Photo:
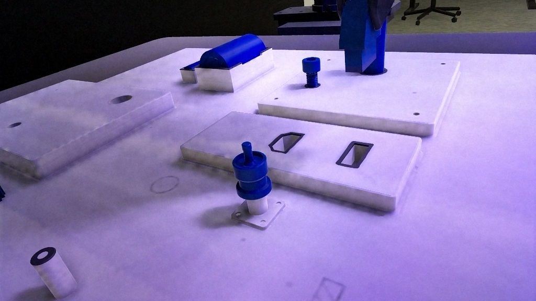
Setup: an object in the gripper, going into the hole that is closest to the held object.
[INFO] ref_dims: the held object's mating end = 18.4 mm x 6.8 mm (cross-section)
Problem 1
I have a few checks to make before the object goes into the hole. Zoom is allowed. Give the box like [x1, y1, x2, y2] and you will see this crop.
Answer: [230, 0, 480, 250]
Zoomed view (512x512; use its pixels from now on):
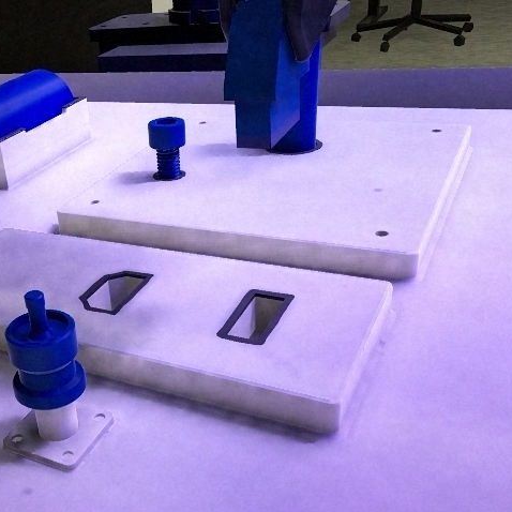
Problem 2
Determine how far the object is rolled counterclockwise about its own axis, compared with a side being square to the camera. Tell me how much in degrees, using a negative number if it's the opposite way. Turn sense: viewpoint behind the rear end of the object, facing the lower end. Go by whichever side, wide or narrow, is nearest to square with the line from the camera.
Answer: -19
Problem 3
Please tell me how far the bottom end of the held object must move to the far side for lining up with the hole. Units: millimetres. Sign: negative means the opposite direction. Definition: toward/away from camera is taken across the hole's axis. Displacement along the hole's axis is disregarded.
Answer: -1.4
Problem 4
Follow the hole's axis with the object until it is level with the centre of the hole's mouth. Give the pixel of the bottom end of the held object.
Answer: (267, 312)
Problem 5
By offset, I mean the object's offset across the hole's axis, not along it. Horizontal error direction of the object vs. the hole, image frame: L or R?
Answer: R
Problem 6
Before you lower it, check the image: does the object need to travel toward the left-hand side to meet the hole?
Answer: Yes
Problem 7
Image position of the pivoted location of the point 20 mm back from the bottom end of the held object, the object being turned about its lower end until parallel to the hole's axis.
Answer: (270, 25)
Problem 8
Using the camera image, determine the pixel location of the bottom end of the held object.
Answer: (269, 133)
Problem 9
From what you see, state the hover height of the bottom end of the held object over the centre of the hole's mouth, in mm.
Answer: 41.7 mm
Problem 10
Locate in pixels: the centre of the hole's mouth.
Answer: (256, 315)
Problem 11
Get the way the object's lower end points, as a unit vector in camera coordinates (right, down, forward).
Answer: [0.15, 0.85, 0.50]
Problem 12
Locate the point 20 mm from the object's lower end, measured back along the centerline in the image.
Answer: (267, 26)
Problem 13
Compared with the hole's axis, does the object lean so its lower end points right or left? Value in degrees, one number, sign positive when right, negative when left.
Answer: 1
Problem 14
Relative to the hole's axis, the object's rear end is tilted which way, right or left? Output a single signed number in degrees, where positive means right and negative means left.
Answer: -1
